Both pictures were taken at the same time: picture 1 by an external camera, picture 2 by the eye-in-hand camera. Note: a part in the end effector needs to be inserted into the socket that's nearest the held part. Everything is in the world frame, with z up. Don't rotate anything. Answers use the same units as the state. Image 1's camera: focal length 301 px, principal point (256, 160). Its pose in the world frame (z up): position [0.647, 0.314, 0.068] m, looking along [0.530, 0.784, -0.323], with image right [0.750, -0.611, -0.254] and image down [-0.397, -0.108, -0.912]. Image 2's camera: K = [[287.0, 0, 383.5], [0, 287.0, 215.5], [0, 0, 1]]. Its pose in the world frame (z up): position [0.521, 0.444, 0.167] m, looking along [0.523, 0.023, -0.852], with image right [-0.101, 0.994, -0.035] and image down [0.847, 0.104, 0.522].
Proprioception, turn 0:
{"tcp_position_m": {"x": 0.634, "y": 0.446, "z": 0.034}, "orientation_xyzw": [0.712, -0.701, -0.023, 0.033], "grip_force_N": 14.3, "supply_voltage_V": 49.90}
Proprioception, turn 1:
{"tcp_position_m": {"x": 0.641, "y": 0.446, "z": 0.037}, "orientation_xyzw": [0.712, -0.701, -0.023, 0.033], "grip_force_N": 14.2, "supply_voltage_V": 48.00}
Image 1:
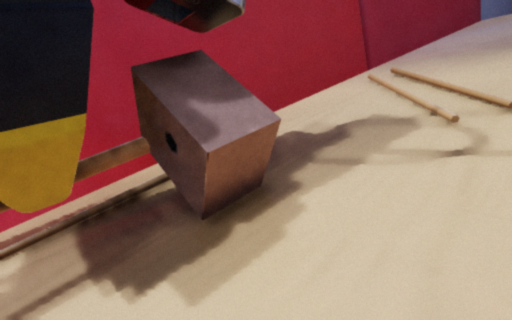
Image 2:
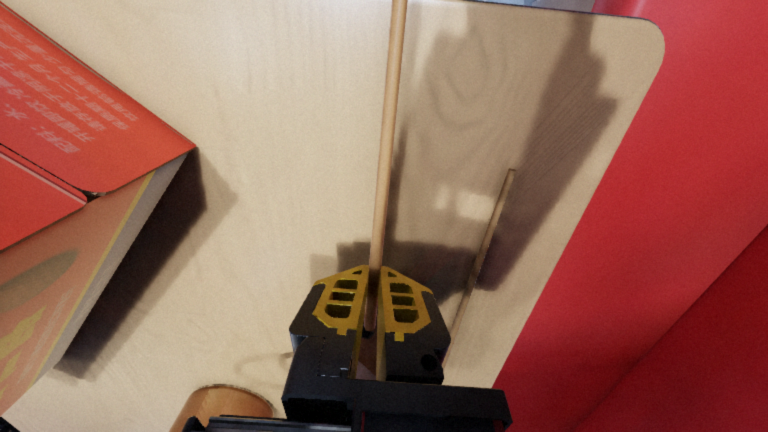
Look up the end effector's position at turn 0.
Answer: {"x": 0.634, "y": 0.446, "z": 0.034}

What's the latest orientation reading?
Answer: [0.712, -0.701, -0.023, 0.033]

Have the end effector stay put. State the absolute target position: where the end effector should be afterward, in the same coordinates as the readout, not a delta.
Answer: {"x": 0.641, "y": 0.446, "z": 0.037}

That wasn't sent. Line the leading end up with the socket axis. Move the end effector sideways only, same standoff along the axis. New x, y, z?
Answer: {"x": 0.641, "y": 0.444, "z": 0.034}
